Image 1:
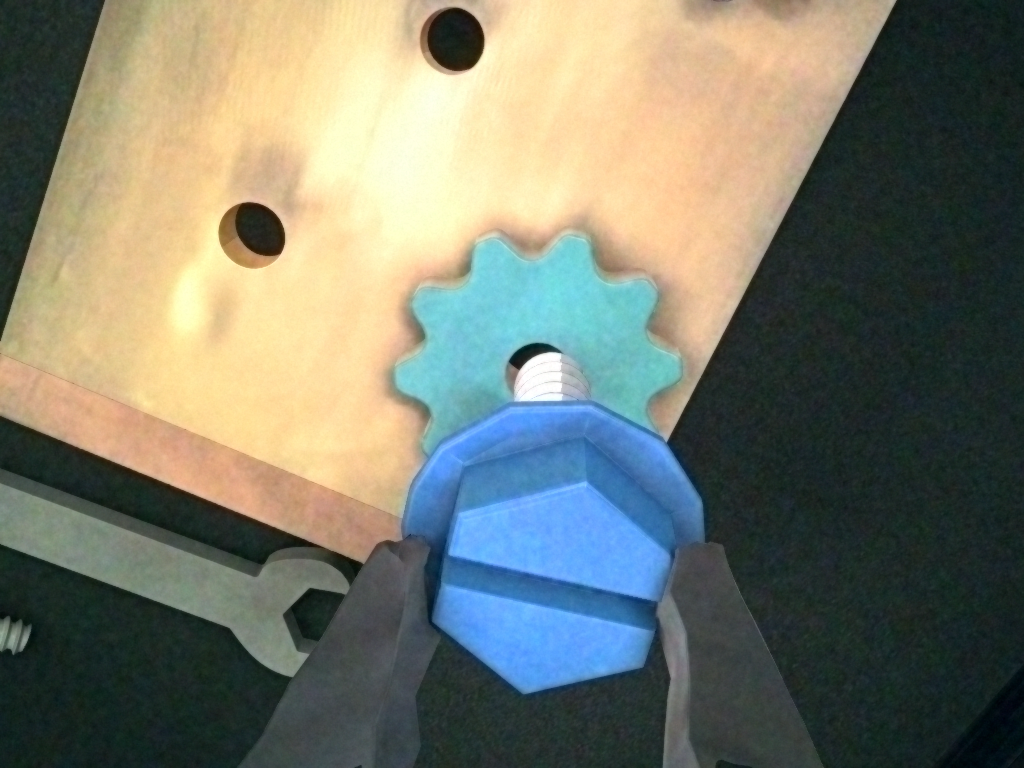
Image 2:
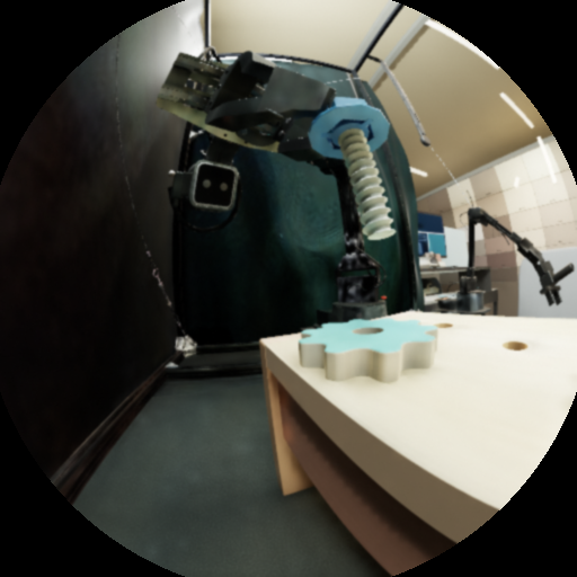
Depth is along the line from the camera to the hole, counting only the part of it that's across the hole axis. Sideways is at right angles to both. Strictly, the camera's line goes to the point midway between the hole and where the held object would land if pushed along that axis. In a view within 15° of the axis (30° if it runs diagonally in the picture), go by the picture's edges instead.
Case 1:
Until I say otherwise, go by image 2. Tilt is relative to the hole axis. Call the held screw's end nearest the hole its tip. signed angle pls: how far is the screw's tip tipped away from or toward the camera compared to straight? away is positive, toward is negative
-2°
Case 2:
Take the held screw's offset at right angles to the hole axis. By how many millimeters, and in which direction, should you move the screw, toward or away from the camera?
5.4 mm away from the camera
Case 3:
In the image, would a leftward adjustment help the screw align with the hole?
Yes
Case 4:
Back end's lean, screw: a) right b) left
b
